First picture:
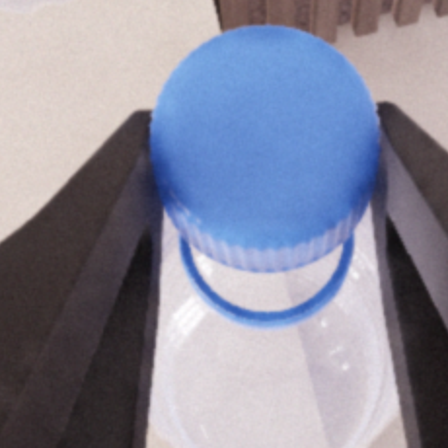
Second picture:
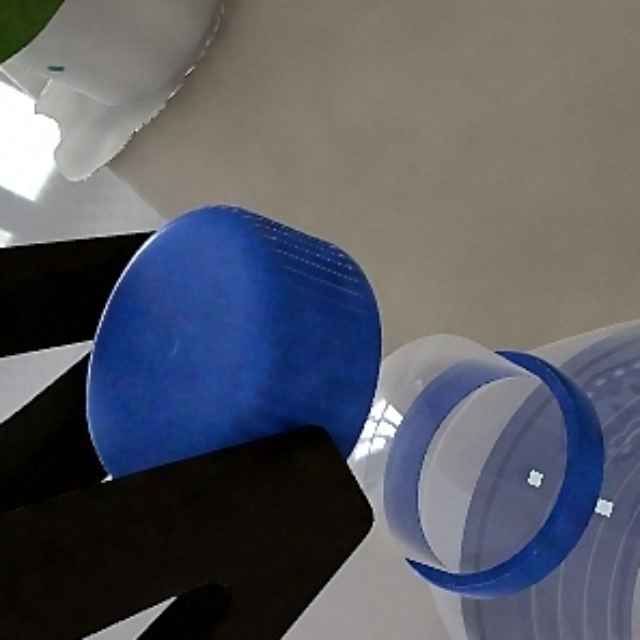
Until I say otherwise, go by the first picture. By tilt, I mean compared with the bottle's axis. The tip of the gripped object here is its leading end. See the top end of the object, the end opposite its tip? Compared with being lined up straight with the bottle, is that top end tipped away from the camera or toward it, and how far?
Toward the camera, 4 degrees.
